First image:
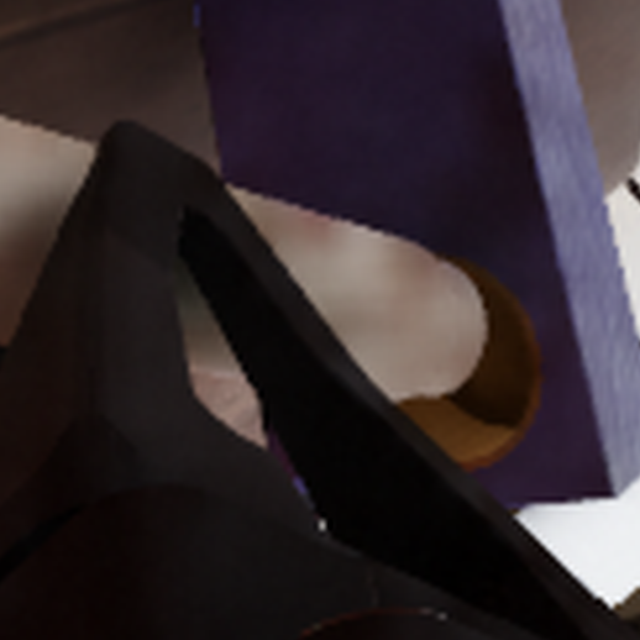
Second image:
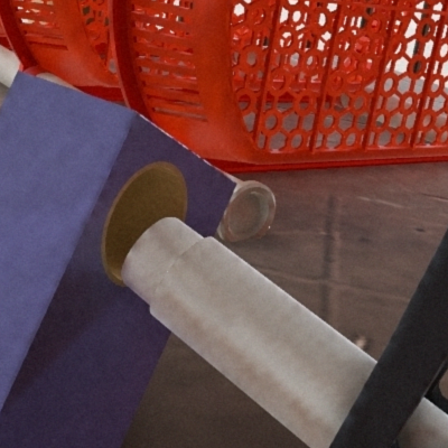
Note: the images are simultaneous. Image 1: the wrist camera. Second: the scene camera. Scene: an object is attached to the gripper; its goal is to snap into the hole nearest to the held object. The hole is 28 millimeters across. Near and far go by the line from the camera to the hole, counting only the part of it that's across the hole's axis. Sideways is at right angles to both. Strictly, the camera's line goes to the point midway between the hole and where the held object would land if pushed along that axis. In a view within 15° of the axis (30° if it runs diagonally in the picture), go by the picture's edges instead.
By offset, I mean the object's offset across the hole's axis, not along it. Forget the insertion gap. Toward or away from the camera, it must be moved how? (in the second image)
Away from the camera

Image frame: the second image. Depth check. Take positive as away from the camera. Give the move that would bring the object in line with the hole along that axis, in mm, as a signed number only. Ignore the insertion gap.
+1.7

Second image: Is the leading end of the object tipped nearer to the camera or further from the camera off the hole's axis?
nearer

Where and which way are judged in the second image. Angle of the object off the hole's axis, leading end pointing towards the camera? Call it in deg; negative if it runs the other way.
12

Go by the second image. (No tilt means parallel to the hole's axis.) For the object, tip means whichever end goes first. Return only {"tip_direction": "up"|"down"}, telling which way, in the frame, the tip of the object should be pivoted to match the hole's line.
{"tip_direction": "down"}

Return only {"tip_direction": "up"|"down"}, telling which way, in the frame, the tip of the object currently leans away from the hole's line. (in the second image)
{"tip_direction": "up"}
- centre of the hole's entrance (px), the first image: (440, 360)
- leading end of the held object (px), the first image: (433, 327)
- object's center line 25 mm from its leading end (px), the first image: (329, 304)
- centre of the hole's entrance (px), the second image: (146, 224)
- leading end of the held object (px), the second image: (148, 248)
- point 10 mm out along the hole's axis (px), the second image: (180, 239)
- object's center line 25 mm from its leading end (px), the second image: (232, 315)
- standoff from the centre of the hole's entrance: 4.3 mm
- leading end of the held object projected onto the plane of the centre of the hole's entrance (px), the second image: (134, 242)
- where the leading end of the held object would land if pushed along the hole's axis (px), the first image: (443, 324)

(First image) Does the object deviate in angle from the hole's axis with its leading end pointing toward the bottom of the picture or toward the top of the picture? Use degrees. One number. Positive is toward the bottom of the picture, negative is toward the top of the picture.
16

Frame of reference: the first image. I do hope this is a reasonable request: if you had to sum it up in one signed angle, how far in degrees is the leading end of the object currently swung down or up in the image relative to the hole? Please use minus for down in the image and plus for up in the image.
-16°

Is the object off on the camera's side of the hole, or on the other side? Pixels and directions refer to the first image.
the camera's side
